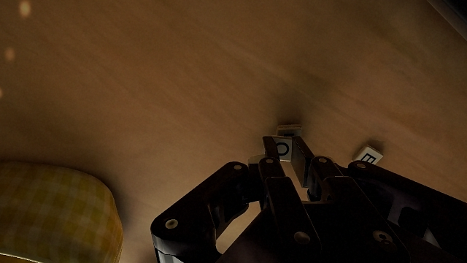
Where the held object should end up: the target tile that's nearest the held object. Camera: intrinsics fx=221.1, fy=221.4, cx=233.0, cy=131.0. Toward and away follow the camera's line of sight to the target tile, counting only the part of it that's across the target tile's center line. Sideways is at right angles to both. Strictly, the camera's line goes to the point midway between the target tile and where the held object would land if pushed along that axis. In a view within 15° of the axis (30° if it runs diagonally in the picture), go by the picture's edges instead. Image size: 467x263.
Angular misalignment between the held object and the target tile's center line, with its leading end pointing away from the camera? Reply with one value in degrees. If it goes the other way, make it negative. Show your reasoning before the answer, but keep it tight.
If it were straight, the held object would be seen about 31° from end-on
It's seen about 22° from end-on
Its rear end leans 31 - 22 = 9° nearer to the camera, so its leading end points further from the camera
Answer: +9
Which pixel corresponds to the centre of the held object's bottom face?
(280, 147)
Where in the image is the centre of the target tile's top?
(288, 140)
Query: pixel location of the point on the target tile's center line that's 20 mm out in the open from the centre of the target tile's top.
(295, 153)
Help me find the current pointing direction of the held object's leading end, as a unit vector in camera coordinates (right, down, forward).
[0.02, -0.26, 0.97]
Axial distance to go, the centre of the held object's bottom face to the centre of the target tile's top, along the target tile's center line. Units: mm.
4.3 mm
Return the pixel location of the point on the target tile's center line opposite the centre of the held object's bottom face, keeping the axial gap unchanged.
(290, 142)
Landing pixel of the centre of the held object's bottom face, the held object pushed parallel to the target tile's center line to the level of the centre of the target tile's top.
(279, 144)
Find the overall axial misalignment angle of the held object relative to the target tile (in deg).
10°
